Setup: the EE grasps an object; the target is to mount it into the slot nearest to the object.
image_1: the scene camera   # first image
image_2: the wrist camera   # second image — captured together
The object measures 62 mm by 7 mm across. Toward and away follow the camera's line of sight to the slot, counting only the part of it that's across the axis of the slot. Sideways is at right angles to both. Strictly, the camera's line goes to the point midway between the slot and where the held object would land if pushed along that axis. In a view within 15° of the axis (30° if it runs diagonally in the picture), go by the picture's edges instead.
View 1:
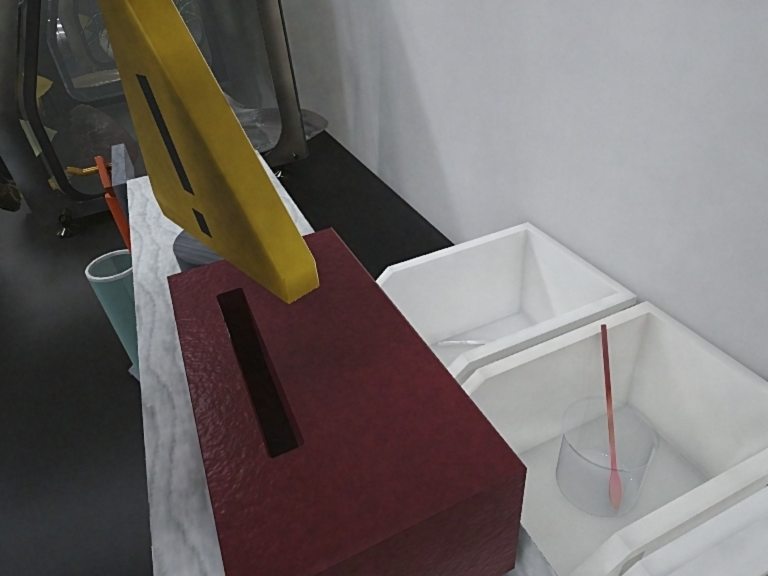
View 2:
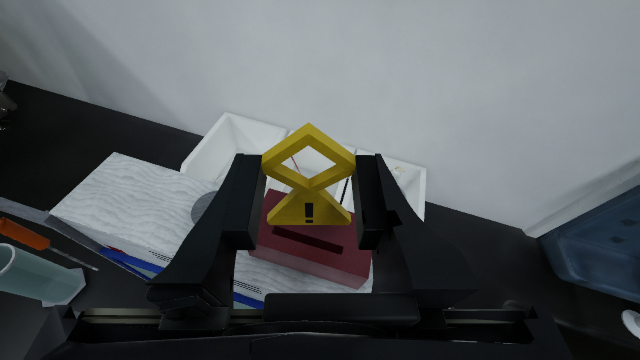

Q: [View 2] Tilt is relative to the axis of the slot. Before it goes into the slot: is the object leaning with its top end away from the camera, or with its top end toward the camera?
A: toward

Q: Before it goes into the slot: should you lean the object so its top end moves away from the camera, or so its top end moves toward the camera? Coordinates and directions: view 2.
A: away

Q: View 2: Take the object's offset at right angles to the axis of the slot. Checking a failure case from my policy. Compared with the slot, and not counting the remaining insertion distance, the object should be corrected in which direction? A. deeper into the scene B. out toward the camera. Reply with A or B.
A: B

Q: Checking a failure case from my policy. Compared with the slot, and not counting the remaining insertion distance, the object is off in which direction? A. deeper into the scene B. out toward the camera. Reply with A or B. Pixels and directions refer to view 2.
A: A

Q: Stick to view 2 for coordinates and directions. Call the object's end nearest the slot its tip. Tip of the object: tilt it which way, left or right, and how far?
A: 3° to the left

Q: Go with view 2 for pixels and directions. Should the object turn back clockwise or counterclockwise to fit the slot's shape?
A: clockwise

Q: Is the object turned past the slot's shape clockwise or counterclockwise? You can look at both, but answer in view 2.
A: counterclockwise
